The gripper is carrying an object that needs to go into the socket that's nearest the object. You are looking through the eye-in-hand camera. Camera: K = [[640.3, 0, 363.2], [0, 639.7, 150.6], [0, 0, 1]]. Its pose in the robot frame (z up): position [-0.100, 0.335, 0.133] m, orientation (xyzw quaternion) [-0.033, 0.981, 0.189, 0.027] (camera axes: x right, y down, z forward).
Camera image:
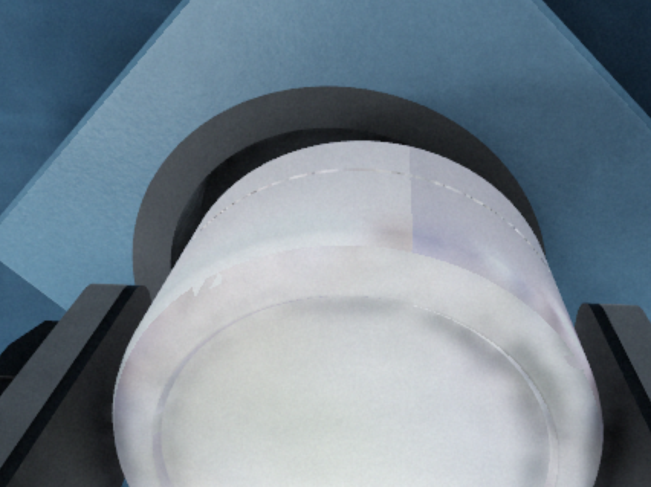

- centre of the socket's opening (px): (335, 285)
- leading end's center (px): (364, 306)
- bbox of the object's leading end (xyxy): [186, 139, 548, 443]
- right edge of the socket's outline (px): (502, 311)
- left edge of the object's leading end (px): (186, 281)
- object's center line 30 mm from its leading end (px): (353, 455)
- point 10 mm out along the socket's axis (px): (329, 318)
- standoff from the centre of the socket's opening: 1.5 cm
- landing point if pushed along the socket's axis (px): (370, 259)
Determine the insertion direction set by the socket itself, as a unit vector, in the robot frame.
[0.00, 0.00, -1.00]
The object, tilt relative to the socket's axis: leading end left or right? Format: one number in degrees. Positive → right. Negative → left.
-1
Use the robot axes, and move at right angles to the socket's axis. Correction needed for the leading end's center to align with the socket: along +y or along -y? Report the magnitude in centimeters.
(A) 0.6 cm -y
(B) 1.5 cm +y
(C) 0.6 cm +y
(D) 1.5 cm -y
C
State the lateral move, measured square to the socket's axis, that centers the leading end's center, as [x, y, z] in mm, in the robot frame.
[6.1, 6.4, 0.0]
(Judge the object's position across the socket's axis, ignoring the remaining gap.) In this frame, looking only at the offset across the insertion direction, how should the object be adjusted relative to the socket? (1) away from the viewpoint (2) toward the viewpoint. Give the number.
1
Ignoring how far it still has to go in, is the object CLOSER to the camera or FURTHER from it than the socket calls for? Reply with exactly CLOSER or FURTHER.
CLOSER
